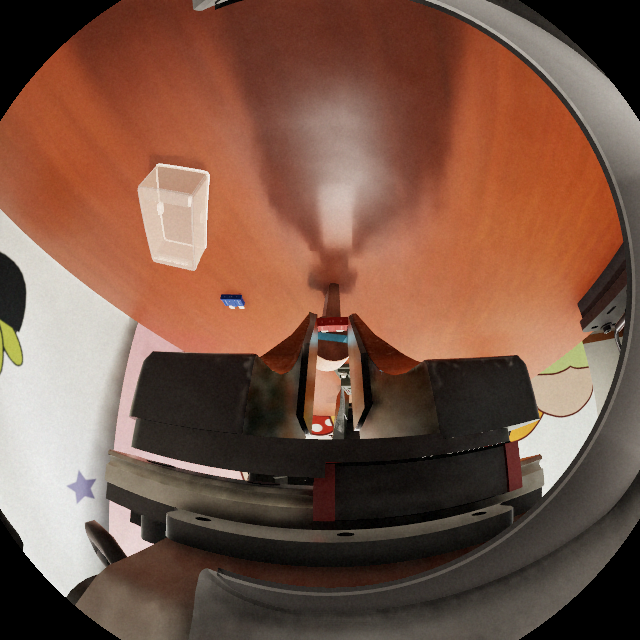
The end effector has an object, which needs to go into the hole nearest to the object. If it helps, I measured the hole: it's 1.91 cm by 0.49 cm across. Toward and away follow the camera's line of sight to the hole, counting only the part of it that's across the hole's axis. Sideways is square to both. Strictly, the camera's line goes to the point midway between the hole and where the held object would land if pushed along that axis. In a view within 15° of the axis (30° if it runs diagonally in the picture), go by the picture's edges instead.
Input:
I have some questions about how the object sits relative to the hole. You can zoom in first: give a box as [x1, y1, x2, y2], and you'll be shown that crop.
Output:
[290, 290, 390, 390]
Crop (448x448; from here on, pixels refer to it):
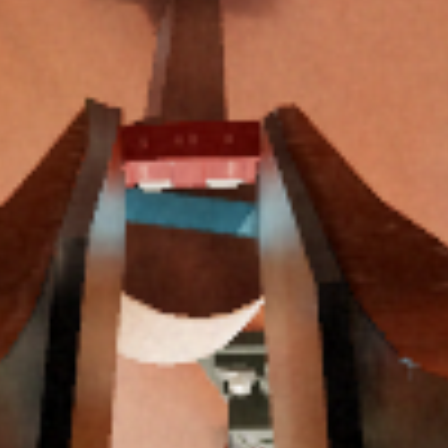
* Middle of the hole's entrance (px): (189, 212)
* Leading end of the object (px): (189, 185)
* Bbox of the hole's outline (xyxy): [123, 188, 254, 235]
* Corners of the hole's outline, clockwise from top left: (125, 188), (254, 205), (253, 235), (123, 219)
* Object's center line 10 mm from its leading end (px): (187, 163)
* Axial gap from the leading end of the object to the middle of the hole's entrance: 1.6 mm
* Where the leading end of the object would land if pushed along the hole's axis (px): (187, 190)
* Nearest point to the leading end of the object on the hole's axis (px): (192, 207)
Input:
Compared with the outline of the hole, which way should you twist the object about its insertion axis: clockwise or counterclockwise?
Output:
Twist it clockwise.
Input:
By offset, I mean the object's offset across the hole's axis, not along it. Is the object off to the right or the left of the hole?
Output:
It's off to the left.
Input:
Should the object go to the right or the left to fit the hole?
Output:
It should go to the right.
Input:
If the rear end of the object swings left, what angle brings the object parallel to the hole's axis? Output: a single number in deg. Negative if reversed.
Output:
-9
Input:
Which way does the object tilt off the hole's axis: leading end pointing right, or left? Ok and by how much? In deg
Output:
9° right
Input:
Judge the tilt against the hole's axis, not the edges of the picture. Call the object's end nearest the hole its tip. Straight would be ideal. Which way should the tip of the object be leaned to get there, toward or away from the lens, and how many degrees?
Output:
Toward the lens, 13°
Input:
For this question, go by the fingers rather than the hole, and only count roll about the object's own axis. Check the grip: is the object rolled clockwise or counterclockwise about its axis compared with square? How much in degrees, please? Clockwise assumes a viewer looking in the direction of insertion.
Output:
1° counterclockwise
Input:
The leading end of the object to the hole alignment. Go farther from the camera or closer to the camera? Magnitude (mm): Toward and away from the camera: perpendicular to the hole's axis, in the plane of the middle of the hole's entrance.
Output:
3.0 mm closer
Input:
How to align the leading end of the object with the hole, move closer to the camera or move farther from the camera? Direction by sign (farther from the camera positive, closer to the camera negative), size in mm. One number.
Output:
-3.0
